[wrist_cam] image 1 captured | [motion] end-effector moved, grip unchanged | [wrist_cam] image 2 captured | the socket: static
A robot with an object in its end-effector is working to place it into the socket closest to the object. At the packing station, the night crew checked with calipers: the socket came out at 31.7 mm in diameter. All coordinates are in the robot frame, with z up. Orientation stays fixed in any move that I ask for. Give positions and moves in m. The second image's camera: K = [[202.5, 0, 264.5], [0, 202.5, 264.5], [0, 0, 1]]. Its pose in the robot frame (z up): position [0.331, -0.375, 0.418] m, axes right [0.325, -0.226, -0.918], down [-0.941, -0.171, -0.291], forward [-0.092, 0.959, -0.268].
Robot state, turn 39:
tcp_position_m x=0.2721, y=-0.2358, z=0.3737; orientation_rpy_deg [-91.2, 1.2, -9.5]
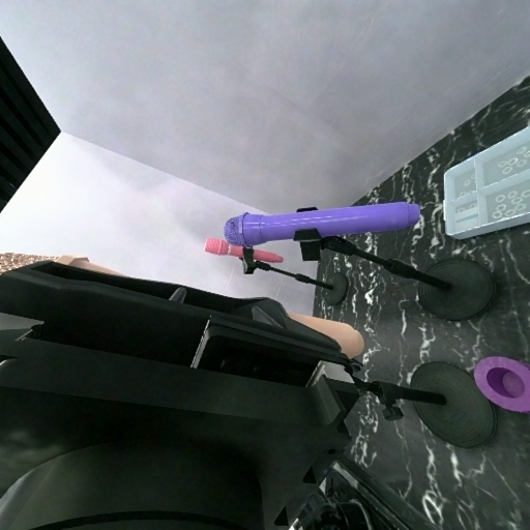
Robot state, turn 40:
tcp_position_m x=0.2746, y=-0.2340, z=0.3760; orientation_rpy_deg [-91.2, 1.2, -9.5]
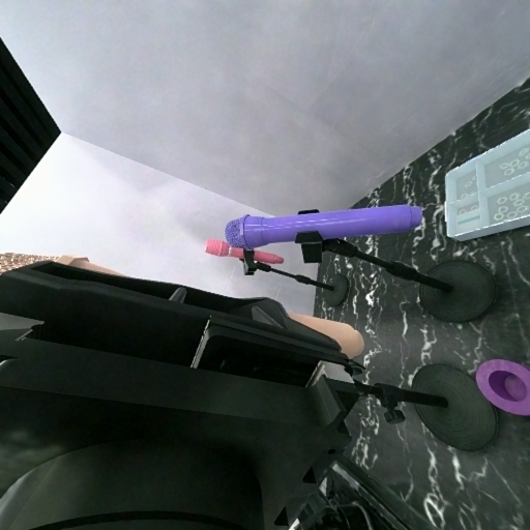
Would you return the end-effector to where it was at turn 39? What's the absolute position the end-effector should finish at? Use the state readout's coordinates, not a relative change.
x=0.2721, y=-0.2358, z=0.3737
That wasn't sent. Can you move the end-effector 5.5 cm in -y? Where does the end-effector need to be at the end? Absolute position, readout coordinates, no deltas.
x=0.2746, y=-0.2890, z=0.3760
